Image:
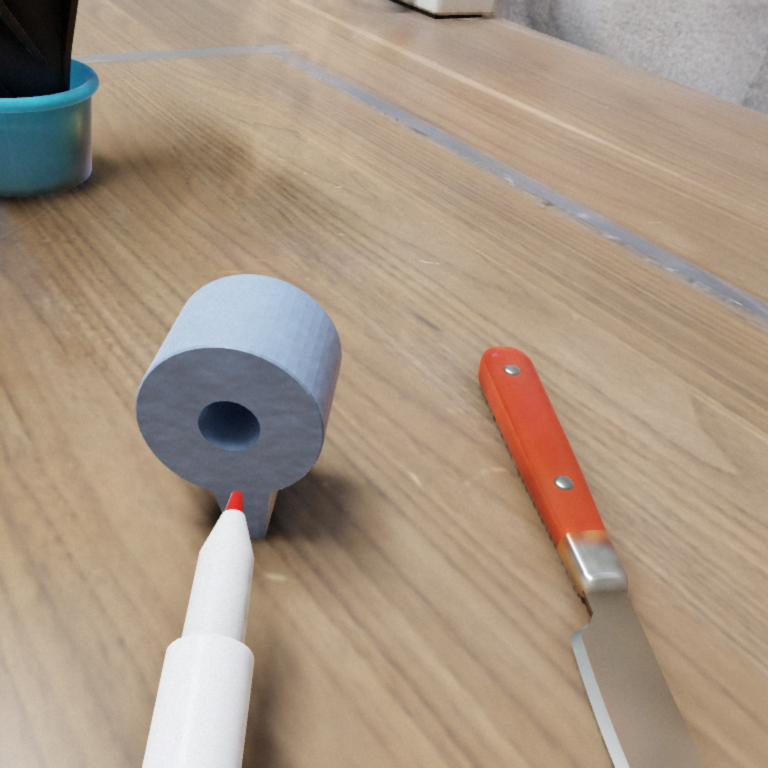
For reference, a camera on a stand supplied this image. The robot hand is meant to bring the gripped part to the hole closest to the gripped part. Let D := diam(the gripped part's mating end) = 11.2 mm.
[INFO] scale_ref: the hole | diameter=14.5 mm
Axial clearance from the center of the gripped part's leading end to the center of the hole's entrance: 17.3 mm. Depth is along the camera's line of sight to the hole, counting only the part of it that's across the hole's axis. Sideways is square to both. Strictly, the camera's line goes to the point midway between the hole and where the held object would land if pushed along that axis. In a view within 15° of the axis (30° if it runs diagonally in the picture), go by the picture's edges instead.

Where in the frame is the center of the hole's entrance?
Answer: [229, 426]
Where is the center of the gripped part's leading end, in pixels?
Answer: [237, 490]
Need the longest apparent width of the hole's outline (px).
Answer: 64
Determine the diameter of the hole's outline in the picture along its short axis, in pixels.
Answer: 48
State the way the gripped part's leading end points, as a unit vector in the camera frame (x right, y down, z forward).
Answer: [0.00, -0.69, 0.73]
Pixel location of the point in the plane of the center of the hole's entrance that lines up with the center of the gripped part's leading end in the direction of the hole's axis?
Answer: [254, 440]
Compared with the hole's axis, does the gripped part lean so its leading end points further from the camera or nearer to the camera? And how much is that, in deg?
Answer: 6 deg nearer
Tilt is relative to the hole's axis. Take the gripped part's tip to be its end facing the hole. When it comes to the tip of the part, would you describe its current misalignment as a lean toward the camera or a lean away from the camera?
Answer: Toward
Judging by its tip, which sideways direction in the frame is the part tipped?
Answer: Left
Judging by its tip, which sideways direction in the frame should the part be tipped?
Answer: Right
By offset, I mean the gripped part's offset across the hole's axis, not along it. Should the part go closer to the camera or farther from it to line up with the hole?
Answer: Closer
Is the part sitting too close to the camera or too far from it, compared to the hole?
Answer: Too far
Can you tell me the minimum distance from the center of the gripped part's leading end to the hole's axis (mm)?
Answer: 7
